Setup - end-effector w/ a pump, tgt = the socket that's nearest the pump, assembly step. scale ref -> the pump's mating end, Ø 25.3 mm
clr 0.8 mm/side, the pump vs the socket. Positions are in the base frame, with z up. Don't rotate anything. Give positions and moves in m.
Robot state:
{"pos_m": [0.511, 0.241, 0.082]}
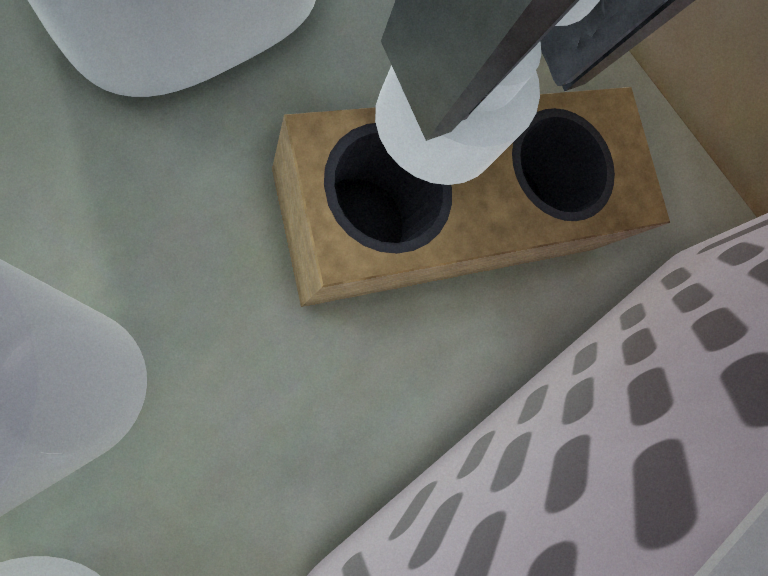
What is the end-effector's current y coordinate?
0.241 m
